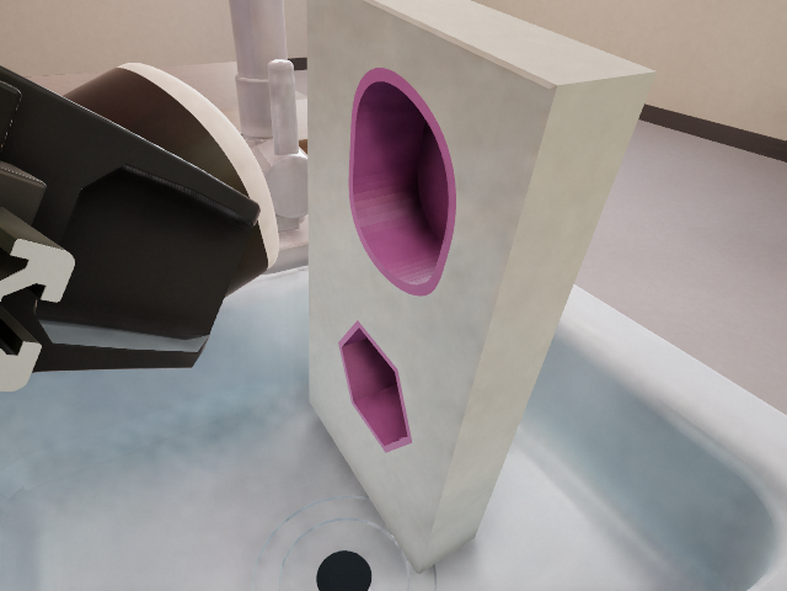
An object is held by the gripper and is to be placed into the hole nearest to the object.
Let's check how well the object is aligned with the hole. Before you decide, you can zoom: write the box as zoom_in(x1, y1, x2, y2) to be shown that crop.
zoom_in(70, 0, 500, 430)
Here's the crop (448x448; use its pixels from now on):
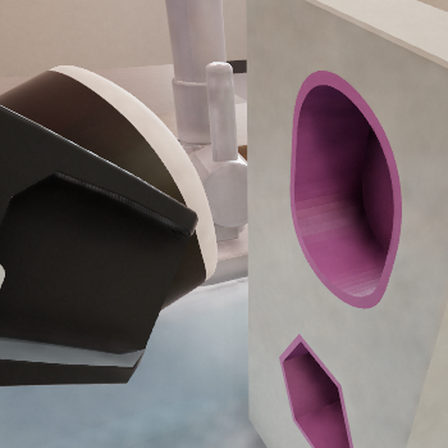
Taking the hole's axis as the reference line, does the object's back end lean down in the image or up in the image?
Down
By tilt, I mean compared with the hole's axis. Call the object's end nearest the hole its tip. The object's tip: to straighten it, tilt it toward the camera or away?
Toward, by 11°.
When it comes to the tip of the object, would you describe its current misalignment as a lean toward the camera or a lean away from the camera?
Away
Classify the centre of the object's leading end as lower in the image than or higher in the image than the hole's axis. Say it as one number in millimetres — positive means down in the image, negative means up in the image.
-11
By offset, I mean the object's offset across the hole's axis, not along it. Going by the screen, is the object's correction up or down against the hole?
The correction is down on the screen.
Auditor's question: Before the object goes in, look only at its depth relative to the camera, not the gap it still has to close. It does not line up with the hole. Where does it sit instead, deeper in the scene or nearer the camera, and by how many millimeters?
Nearer the camera, 4 mm
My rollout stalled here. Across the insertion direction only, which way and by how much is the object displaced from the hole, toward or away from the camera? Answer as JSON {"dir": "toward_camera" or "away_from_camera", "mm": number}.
{"dir": "toward_camera", "mm": 4}
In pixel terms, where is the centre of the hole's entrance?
(336, 195)
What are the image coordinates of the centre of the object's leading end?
(156, 170)
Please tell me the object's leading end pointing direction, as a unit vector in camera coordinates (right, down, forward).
[0.61, -0.62, 0.49]
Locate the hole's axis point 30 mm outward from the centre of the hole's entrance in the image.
(204, 224)
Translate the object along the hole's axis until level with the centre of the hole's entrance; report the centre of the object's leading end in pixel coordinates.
(335, 140)
